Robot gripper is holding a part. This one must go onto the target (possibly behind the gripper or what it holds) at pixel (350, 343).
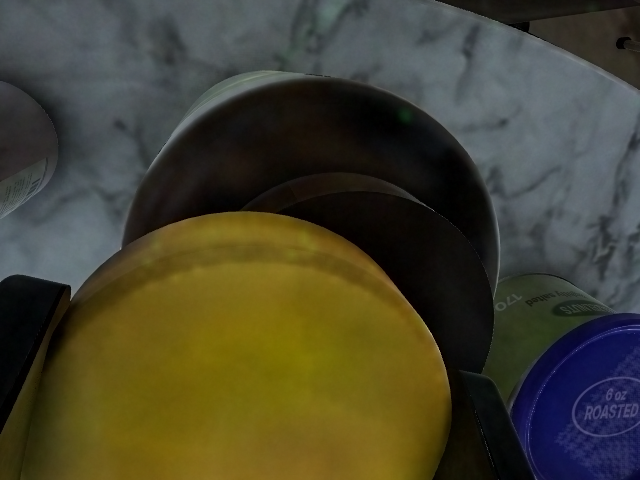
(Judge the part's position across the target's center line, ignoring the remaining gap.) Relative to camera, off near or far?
Far
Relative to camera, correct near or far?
Near
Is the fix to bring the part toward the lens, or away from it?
Toward the lens, 1 mm.
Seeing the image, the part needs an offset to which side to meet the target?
The right
